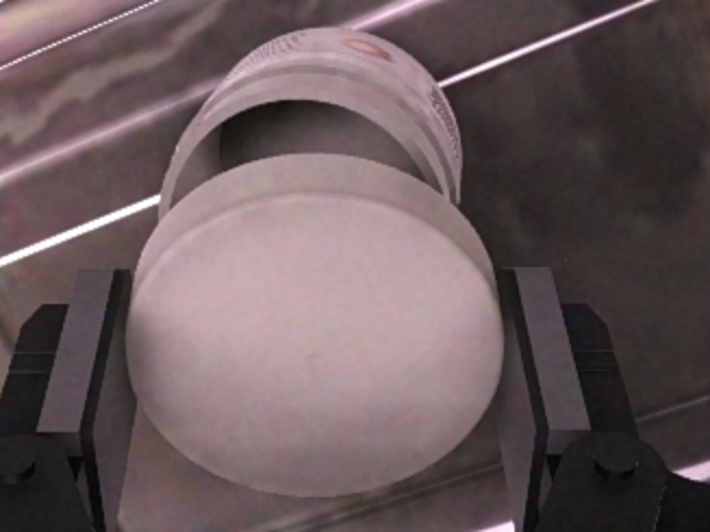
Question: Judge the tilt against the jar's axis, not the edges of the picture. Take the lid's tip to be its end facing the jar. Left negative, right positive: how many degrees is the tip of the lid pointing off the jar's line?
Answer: -10.2°
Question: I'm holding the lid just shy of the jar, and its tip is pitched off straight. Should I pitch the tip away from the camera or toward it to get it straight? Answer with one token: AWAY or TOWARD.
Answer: AWAY
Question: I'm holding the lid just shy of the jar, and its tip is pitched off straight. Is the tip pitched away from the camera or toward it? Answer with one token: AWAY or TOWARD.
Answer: TOWARD
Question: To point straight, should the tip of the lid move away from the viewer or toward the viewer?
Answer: away
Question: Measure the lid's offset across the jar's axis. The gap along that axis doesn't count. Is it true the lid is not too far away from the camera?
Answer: No
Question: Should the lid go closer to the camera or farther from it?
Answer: Closer
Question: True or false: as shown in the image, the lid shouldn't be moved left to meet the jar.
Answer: False
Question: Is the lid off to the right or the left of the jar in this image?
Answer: The right
